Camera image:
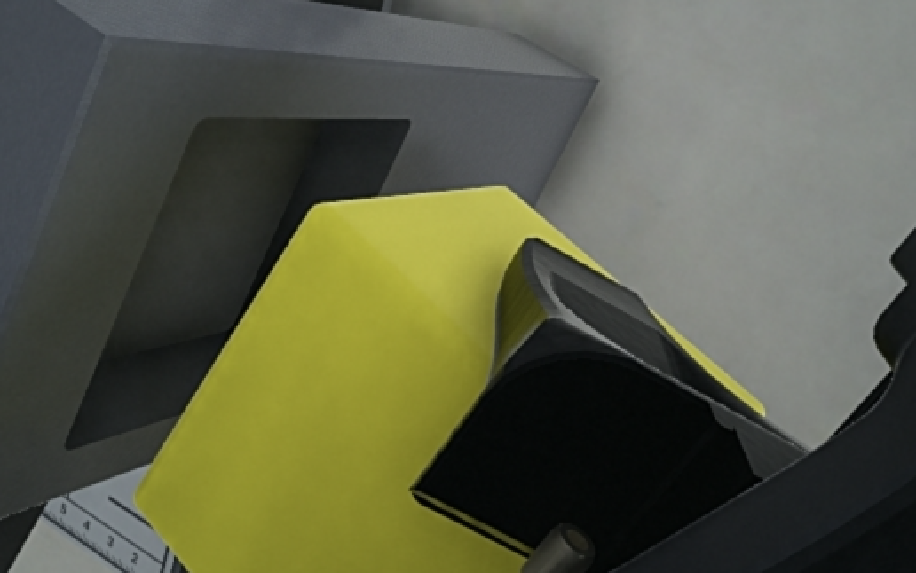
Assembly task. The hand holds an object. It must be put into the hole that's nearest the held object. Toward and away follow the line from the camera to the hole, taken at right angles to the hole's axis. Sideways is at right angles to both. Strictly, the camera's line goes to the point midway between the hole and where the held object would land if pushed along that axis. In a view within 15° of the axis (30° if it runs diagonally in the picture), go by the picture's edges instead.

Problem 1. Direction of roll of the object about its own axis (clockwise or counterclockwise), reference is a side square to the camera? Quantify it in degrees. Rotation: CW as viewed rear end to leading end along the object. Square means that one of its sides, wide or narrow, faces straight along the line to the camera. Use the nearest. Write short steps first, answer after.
Across its leading end, its midline runs from (246, 451) to (420, 188)
Square to the camera, that would run from (200, 456) to (451, 202)
So it's rolled about 30° counterclockwise
=> Counterclockwise, 30 deg

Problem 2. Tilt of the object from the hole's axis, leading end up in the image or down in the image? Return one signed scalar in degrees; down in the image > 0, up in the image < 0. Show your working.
Leading end at (328, 327)
20 mm back along its center line: (410, 408)
If it were straight, that would be at (417, 395)
The difference has a component of 14.9 px down in the image
At about 6.2 px/mm, that's 14.9 / 6.2 = 2.4 mm
Its rear end leans asin(2.4 / 20) = 7° that way, so its leading end points up in the image
=> -7

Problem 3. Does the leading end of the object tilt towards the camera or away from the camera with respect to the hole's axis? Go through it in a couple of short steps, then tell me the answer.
Leading end at (328, 327)
20 mm back along its center line: (410, 408)
If it were straight, that would be at (417, 395)
The difference has a component of 2.5 px away from the camera
At about 1.96 px/mm, that's 2.5 / 1.96 = 1.3 mm
Its rear end leans asin(1.3 / 20) = 4° that way, so its leading end points towards the camera
=> Towards
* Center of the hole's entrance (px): (253, 271)
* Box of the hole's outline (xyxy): [60, 117, 414, 453]
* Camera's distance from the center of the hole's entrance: 20.2 cm
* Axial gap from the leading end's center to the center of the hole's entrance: 18.1 mm
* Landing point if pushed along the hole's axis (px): (255, 270)
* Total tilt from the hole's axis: 8 deg
